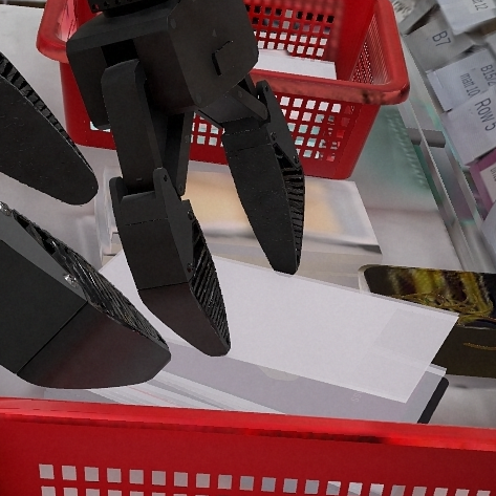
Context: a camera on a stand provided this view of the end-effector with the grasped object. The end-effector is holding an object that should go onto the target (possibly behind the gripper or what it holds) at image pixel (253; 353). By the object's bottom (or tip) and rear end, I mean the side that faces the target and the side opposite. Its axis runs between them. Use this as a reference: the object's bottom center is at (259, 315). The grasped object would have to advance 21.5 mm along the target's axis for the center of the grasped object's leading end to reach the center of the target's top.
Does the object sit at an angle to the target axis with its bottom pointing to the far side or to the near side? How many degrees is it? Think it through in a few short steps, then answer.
Bottom at (259, 315)
10 mm back along its center line: (260, 296)
If it were straight, that would be at (262, 297)
The difference has a component of 0.2 px to the far side
At about 1.04 px/mm, that's 0.2 / 1.04 = 0.2 mm
Its rear end leans asin(0.2 / 10) = 1° that way, so its bottom points to the near side
=> near side, 1 deg
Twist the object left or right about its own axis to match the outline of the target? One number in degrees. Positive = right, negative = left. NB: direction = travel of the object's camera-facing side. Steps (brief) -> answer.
Across its bottom, its midline runs from (97, 275) to (433, 358)
Matched to the target, that would run from (96, 276) to (434, 356)
So it's rolled about 1° left
=> +1
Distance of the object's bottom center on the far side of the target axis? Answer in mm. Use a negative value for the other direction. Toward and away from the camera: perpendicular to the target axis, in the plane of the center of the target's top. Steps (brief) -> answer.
Bottom at (259, 315), target at (253, 353)
Gap along the axis ≈ 21.5 mm
Pushed straight on, it lands at (252, 352)
Its miss has a component of 1.0 px to the far side
Scale that way ≈ 1.08 px/mm
Offset = 1.0 / 1.08 = 0.9 mm
=> +0.9
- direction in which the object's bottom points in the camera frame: [-0.04, 0.90, 0.44]
